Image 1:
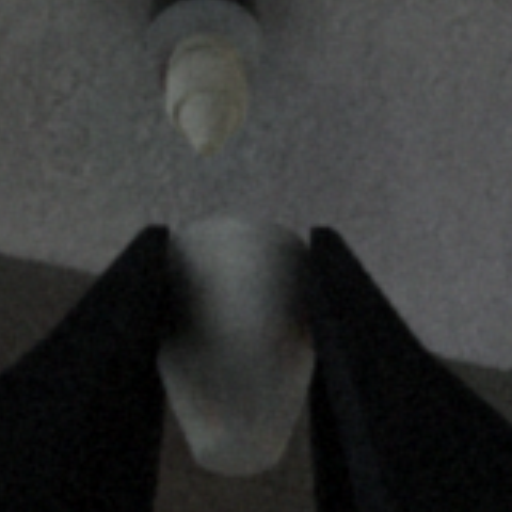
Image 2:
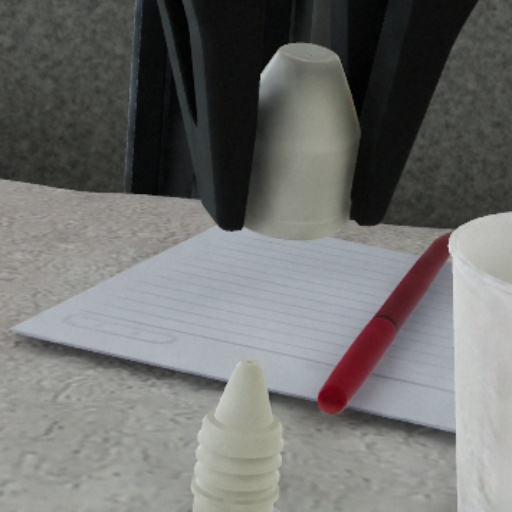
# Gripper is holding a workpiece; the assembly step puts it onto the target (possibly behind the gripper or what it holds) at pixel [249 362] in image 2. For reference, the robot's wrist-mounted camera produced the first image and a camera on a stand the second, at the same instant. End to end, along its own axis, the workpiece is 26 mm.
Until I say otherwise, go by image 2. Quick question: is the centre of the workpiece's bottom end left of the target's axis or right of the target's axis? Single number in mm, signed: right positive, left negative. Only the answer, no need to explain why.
3.5
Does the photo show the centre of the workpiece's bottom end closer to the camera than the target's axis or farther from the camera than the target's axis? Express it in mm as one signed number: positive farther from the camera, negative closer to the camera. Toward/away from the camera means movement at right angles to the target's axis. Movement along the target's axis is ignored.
1.3
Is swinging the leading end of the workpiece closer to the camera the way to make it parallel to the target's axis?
Yes
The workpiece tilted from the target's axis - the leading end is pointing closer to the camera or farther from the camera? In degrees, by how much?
13° farther
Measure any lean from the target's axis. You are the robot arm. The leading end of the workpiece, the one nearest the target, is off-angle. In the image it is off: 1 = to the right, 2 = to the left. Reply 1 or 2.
2
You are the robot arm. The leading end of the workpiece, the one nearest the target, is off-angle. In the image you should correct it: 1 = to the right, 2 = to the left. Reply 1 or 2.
1
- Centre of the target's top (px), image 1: (208, 149)
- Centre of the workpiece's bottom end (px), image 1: (235, 259)
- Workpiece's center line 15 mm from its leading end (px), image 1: (237, 368)
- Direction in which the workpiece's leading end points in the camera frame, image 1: [-0.04, -0.68, 0.73]
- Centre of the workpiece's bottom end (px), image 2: (285, 209)
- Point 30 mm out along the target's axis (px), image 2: (265, 176)
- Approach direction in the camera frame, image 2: [-0.11, 0.95, 0.29]
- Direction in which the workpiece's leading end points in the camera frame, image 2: [-0.17, 0.86, 0.49]
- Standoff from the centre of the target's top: 24.8 mm
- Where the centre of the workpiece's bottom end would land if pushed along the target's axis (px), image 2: (272, 361)
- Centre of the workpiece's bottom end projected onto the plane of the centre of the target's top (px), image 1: (232, 146)
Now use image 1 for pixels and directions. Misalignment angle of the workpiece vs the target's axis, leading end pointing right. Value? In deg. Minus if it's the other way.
0
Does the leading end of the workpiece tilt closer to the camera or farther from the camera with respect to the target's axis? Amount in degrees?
13° closer
